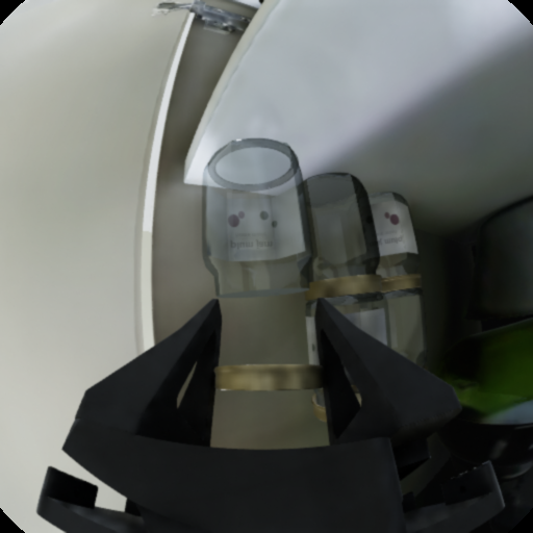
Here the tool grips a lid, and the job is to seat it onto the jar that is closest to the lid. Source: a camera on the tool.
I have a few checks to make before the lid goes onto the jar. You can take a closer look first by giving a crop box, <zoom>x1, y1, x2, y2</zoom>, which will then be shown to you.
<zoom>160, 260, 340, 440</zoom>
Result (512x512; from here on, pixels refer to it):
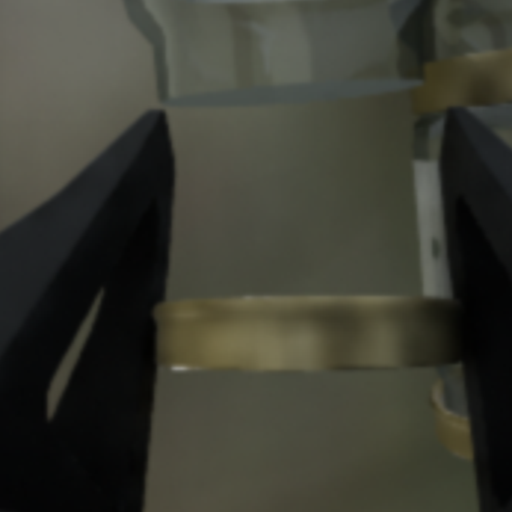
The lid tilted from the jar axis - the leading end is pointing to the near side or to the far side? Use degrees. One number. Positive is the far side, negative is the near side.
18
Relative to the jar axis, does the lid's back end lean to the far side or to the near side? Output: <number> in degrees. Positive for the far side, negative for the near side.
-18
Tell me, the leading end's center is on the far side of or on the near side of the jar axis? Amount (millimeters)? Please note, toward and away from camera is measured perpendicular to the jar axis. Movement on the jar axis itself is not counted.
Can't tell exactly from this view: probably between 14.0 mm to the near side and 13.0 mm to the far side. A closer look or another angle would help.
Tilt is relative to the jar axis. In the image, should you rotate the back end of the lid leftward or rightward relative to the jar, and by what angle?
Rightward, 4°
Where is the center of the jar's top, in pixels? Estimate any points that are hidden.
(292, 95)
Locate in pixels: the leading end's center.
(308, 310)
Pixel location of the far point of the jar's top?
(292, 103)
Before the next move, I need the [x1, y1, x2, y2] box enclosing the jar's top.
[159, 79, 425, 107]
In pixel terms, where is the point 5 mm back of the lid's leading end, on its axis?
(308, 342)
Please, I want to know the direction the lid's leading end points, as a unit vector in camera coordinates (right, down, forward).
[-0.01, -0.88, 0.48]
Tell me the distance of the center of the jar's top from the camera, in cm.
10.9 cm
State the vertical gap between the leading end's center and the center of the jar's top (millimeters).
34.0
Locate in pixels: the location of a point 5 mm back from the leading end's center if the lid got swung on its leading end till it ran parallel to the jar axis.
(310, 341)
